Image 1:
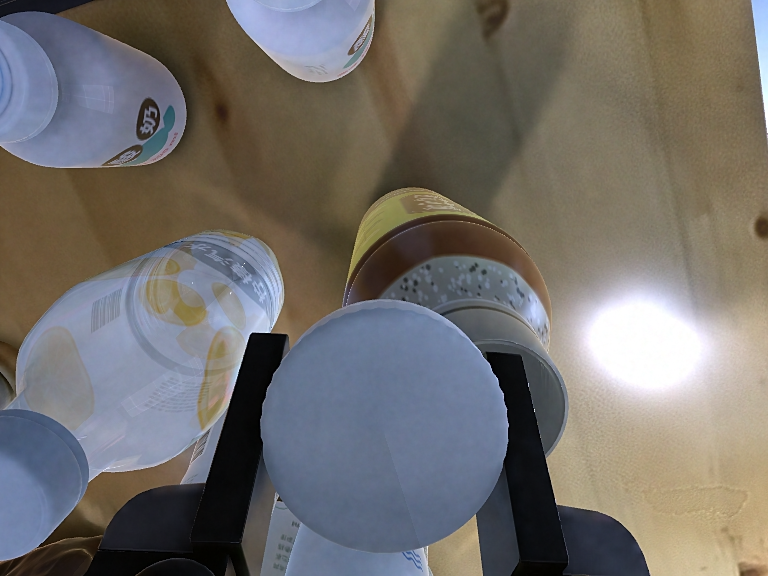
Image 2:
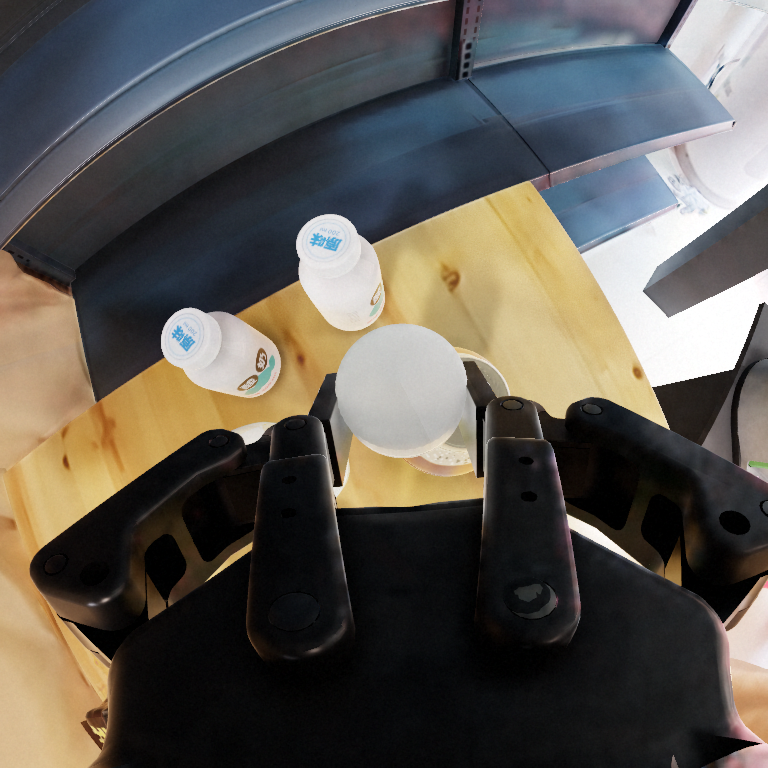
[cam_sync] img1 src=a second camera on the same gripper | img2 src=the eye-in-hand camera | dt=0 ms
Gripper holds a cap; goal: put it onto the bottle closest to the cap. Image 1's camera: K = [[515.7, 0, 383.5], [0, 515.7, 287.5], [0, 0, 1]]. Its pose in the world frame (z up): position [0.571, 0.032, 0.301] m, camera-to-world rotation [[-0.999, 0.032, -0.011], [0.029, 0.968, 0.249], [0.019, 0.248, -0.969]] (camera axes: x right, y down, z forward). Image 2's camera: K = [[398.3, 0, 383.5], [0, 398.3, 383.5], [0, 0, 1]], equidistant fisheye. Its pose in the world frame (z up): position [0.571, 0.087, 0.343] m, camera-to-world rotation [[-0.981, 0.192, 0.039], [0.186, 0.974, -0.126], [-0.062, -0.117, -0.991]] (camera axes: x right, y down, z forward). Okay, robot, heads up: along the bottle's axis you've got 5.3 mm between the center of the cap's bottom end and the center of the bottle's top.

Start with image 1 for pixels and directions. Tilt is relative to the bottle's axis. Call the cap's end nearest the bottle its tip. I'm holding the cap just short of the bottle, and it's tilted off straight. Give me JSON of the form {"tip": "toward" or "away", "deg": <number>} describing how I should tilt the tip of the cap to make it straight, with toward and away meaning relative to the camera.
{"tip": "toward", "deg": 11}

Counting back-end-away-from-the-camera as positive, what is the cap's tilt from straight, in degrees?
-11 degrees

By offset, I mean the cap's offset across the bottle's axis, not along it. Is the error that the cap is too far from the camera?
No

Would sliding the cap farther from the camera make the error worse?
No

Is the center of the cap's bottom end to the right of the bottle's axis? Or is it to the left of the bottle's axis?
Left

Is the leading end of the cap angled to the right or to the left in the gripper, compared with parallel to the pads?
Right
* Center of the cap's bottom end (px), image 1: [383, 405]
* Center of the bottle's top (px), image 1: [486, 413]
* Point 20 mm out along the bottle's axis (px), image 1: [513, 474]
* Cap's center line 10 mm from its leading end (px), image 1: [384, 422]
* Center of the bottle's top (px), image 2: [465, 402]
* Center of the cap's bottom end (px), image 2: [403, 397]
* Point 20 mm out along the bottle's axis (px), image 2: [474, 397]
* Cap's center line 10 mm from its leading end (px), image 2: [401, 388]
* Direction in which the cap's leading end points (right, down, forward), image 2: [0.10, 0.31, 0.94]
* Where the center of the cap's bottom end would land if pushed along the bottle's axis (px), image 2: [403, 399]
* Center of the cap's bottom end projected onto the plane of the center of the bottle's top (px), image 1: [383, 392]
